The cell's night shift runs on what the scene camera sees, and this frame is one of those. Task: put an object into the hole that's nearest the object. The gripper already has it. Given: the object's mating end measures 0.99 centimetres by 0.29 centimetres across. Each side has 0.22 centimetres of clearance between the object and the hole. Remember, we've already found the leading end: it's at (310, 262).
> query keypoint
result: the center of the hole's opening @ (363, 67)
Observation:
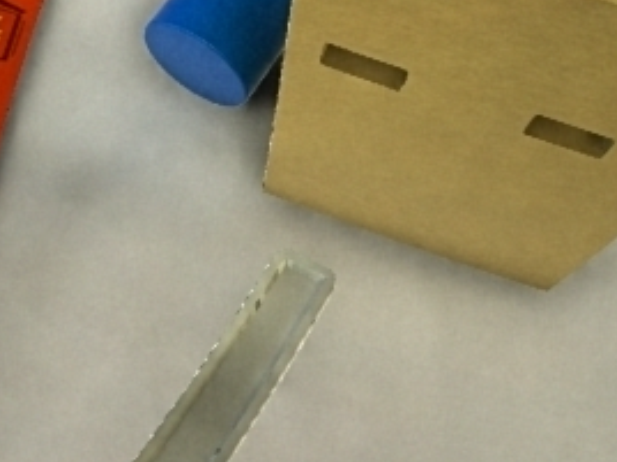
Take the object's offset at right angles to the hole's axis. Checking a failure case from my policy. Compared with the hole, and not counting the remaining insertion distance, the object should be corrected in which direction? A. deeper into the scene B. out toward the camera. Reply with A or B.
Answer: A
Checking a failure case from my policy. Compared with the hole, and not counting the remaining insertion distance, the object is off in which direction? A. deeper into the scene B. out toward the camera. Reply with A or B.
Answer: B
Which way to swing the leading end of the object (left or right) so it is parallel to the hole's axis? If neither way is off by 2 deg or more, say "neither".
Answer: left
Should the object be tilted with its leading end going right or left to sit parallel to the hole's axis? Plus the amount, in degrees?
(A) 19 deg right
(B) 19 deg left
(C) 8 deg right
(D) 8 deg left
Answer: D
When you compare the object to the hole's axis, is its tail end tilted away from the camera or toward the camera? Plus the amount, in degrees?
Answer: toward, 2 deg
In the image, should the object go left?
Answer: Yes
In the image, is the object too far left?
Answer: No
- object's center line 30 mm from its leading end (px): (192, 445)
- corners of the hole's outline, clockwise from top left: (324, 41), (409, 71), (401, 92), (319, 63)
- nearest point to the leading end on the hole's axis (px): (285, 260)
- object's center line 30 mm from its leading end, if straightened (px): (220, 459)
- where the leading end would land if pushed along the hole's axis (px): (387, 64)
